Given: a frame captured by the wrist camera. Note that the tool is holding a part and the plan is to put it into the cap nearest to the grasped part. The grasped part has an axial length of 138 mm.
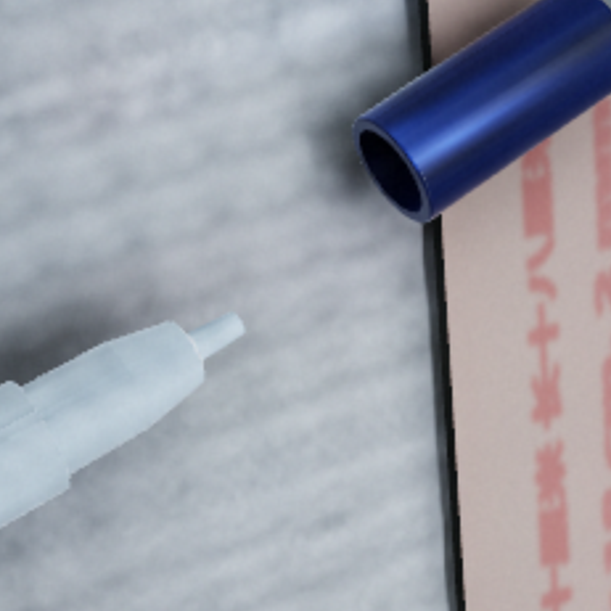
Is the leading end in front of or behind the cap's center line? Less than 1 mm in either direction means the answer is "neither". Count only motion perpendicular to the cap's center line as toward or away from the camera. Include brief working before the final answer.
Leading end at (237, 322), cap at (390, 171)
Gap along the axis ≈ 26.1 mm
Pushed straight in, it lands at (418, 198)
Its miss has a component of 7.5 px toward the viewer
Scale that way ≈ 2.96 px/mm
Offset = 7.5 / 2.96 = 2.5 mm
So: in front
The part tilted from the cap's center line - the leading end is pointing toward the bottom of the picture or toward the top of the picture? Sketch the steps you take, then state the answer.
Leading end at (237, 322)
20 mm back along its center line: (88, 406)
If it were straight, that would be at (94, 420)
The difference has a component of 15.0 px toward the top of the picture
At about 8.93 px/mm, that's 15.0 / 8.93 = 1.7 mm
Its back end leans asin(1.7 / 20) = 5° that way, so its leading end points toward the bottom of the picture
So: down
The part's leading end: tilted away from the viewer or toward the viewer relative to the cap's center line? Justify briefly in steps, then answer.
If it were straight, the part would be seen about 77° from end-on
It's seen about 73° from end-on
Its back end leans 77 - 73 = 4° toward the viewer, so its leading end points away from the viewer
So: away
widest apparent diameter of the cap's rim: 98 px
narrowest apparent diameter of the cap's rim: 34 px
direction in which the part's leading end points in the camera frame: [0.86, -0.47, 0.21]
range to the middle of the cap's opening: 21.3 cm
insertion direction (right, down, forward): [0.82, -0.55, 0.15]
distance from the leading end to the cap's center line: 5.2 mm
